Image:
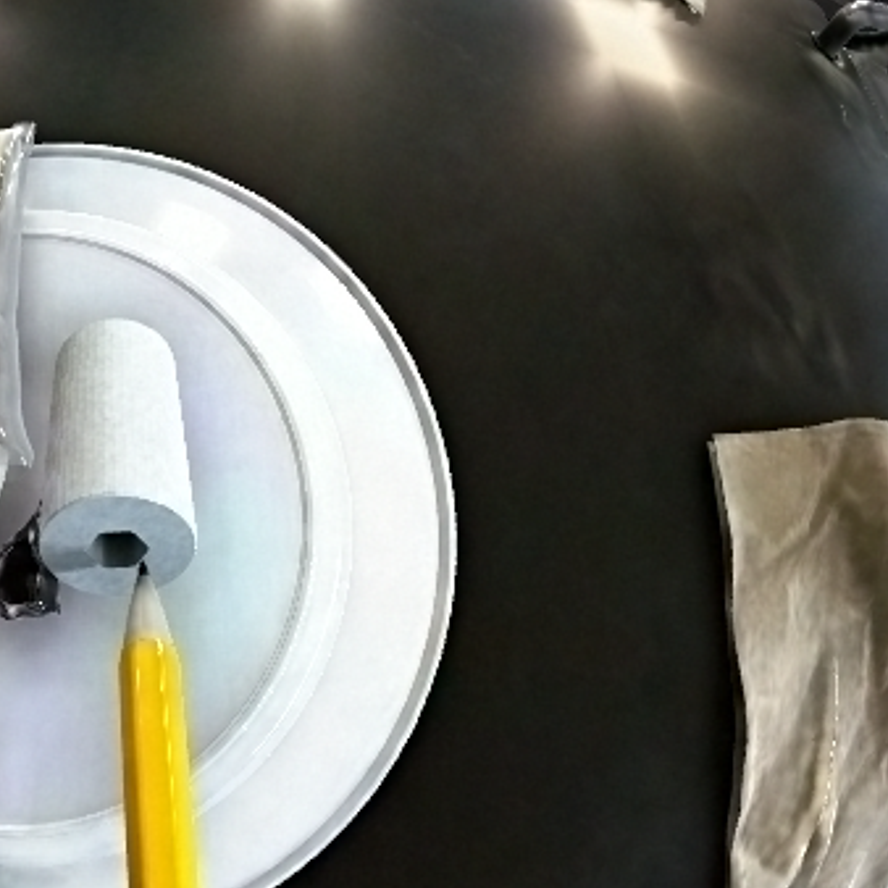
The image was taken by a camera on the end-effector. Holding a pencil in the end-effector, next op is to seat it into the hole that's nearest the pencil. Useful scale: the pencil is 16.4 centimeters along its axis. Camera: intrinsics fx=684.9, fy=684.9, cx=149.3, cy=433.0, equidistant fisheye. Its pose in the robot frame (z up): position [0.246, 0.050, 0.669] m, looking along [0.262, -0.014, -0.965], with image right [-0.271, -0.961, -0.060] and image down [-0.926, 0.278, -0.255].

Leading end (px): x=142, y=561
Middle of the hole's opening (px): x=117, y=550
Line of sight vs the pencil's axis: 57.0°
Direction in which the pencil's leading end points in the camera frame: [-0.06, -0.72, 0.69]
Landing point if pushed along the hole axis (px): x=142, y=556
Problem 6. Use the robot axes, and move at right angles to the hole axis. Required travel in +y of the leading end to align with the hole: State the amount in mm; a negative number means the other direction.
2.9
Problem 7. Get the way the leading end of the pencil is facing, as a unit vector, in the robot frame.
[0.86, -0.16, -0.48]
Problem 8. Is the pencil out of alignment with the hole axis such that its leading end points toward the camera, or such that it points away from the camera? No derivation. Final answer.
Toward
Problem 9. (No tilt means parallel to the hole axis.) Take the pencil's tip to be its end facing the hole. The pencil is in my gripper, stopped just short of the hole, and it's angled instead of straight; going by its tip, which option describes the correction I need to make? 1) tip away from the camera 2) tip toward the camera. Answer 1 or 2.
1
